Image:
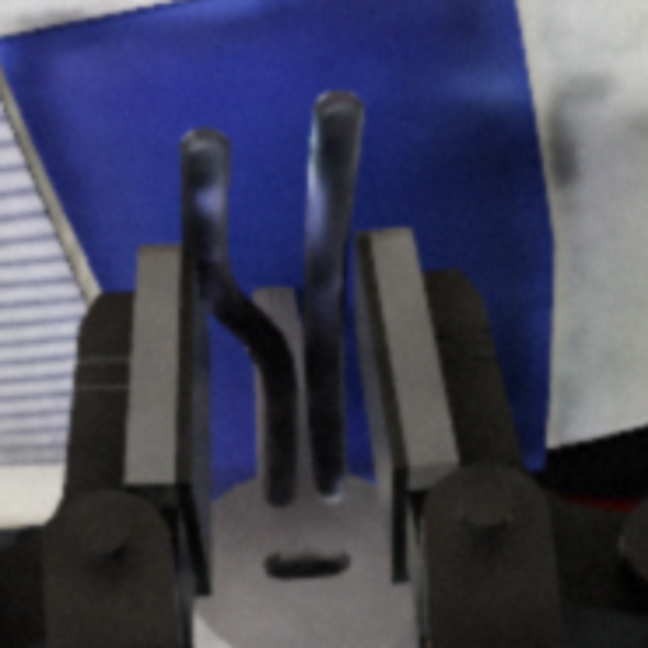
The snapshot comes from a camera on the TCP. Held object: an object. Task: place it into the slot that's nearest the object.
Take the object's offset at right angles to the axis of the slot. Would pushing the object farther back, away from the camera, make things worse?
Yes
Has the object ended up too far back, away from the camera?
Yes
